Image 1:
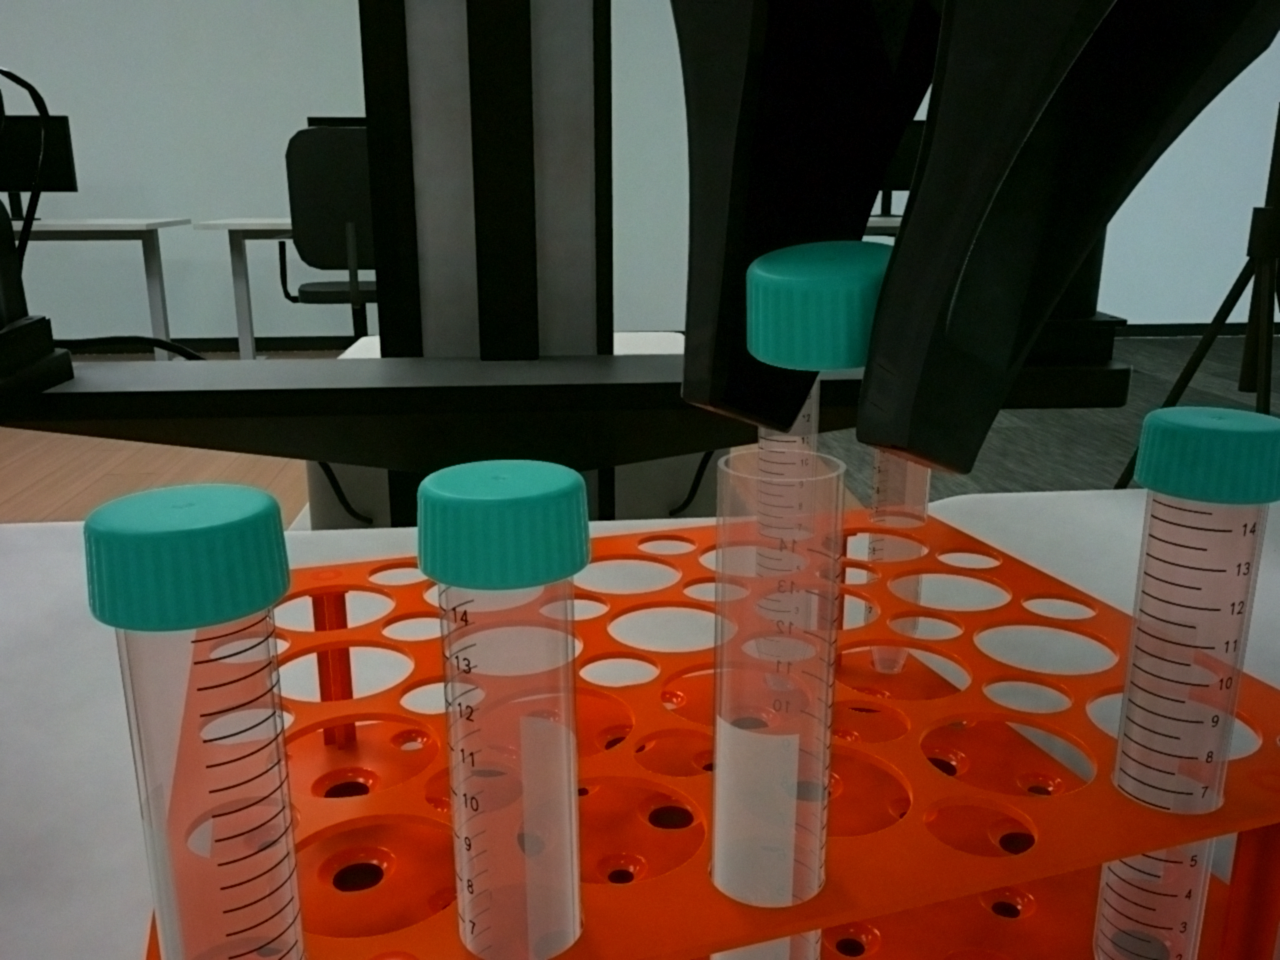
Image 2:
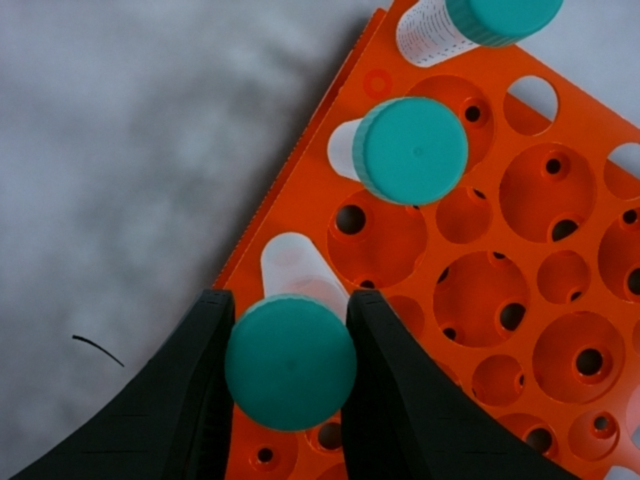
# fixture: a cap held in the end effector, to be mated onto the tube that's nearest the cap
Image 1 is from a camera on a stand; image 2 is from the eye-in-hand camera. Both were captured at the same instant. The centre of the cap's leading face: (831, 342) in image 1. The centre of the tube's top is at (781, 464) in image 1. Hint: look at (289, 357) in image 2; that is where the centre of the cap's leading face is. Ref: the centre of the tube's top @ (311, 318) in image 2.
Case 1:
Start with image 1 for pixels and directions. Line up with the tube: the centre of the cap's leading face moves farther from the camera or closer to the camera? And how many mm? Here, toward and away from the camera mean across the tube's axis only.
0.9 mm farther

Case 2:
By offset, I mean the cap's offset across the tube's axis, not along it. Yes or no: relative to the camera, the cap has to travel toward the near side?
No

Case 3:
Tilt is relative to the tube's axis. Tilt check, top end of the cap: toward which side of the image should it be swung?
Right

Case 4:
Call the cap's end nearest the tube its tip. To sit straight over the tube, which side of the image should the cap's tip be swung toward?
Left

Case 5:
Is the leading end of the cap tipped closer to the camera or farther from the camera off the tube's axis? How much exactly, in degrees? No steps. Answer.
11 degrees farther

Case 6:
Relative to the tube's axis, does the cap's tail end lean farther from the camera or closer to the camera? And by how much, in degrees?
11 degrees closer

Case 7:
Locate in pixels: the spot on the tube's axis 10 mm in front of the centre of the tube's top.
(784, 389)

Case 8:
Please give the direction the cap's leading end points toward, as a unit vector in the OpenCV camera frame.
[0.10, 0.90, 0.42]

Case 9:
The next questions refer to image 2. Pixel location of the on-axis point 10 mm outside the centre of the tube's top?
(317, 332)

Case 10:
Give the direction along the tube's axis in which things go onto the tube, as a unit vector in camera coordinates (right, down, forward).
[-0.11, -0.14, 0.98]

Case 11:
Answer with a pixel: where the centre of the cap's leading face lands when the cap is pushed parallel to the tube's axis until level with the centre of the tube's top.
(283, 330)

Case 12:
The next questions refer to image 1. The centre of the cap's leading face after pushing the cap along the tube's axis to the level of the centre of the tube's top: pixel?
(825, 467)

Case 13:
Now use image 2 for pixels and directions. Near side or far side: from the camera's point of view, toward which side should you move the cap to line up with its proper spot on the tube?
Near side

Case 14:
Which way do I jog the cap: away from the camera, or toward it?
toward

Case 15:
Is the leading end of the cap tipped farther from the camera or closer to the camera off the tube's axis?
farther

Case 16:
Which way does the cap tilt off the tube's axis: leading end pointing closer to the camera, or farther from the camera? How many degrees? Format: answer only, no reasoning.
11 degrees farther
